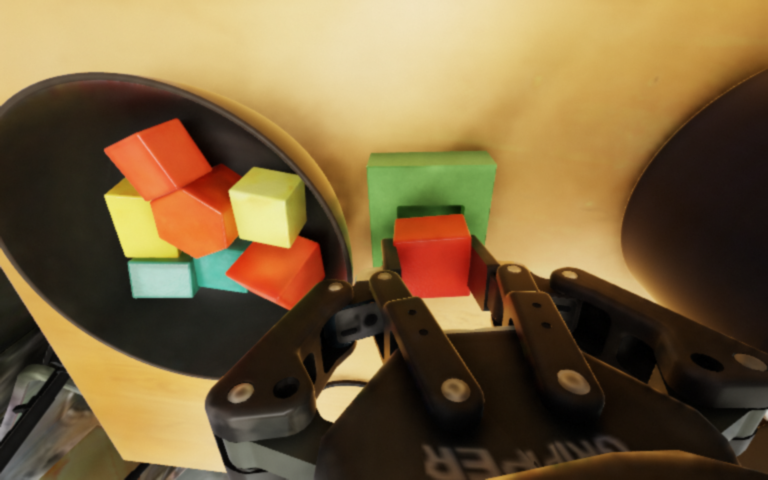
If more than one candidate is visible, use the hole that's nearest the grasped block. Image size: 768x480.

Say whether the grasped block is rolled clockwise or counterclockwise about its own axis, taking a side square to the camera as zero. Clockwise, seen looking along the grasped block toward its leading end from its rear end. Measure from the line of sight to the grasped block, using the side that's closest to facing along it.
Clockwise

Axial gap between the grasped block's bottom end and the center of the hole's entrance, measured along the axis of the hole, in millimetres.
8.6 mm

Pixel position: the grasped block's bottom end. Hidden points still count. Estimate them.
(430, 244)

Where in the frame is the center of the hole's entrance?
(429, 234)

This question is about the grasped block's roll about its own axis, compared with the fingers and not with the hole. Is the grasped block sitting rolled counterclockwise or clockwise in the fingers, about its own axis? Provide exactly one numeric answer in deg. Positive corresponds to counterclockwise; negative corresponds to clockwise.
5.5

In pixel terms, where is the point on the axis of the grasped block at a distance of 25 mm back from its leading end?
(433, 270)

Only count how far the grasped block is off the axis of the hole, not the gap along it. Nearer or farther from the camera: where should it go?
nearer

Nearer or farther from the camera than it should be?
farther

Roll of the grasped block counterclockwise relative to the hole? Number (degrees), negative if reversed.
4.9

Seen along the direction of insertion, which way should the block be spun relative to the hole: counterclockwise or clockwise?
It should be spun clockwise.

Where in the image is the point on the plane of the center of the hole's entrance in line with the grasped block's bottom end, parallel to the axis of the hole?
(429, 236)
